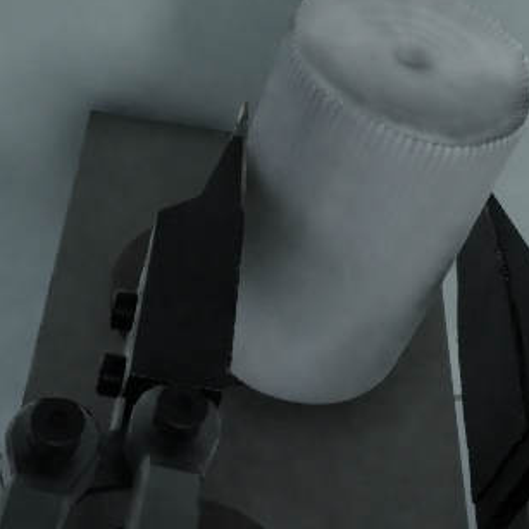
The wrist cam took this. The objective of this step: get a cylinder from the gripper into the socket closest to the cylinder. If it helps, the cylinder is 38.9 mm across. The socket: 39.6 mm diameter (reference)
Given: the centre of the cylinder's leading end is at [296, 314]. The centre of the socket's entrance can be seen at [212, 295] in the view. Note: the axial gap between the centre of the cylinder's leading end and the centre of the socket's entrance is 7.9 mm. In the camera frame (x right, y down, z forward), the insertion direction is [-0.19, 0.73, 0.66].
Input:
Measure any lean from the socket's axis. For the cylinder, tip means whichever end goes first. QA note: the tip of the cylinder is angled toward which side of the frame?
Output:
Left

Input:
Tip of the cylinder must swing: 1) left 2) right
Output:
2

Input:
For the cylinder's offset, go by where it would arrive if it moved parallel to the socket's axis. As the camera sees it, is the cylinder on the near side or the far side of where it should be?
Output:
the near side

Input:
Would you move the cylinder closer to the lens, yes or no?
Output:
No

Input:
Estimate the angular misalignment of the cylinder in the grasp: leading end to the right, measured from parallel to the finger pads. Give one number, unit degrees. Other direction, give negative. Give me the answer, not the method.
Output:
0

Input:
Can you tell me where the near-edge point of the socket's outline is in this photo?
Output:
[185, 382]

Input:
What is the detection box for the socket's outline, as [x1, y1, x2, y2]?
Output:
[108, 216, 314, 386]

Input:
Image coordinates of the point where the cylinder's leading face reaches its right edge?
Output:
[397, 347]

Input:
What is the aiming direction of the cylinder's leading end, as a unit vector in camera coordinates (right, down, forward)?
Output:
[-0.26, 0.71, 0.66]

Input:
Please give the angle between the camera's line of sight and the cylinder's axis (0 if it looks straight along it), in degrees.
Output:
39°

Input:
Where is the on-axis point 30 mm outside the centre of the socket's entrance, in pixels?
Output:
[238, 184]

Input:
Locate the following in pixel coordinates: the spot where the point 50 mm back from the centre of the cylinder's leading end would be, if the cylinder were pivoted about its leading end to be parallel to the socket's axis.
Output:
[363, 107]

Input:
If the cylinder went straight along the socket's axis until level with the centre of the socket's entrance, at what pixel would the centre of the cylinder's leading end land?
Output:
[288, 341]
